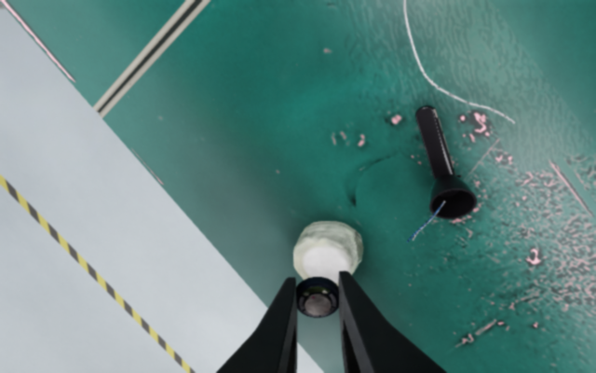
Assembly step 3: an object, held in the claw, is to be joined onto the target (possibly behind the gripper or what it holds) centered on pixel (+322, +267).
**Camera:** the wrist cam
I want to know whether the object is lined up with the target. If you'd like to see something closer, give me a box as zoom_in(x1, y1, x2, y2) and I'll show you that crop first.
zoom_in(250, 200, 380, 330)
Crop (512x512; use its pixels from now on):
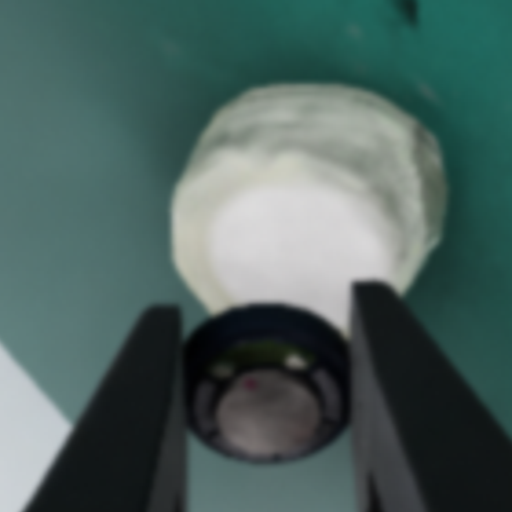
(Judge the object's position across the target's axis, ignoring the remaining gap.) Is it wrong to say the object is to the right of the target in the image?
No
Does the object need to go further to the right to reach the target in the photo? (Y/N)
N
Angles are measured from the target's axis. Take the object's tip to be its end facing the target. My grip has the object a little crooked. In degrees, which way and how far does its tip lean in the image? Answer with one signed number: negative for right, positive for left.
13°
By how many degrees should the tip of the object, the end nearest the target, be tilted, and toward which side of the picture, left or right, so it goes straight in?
13° to the right
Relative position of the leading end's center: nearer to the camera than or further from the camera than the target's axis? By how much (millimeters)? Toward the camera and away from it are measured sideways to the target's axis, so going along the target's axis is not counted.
Further, 1.6 mm
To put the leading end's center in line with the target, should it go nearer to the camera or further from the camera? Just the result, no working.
Nearer
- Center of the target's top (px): (288, 266)
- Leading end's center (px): (266, 373)
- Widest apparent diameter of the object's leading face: 185 px
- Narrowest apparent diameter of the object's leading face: 140 px
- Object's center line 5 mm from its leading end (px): (268, 416)
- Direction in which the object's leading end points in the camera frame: [0.02, -0.44, 0.90]
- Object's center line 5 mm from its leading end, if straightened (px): (254, 415)
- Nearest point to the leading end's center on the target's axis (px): (261, 357)
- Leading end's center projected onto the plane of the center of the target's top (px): (292, 281)
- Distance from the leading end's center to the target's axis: 1.8 mm
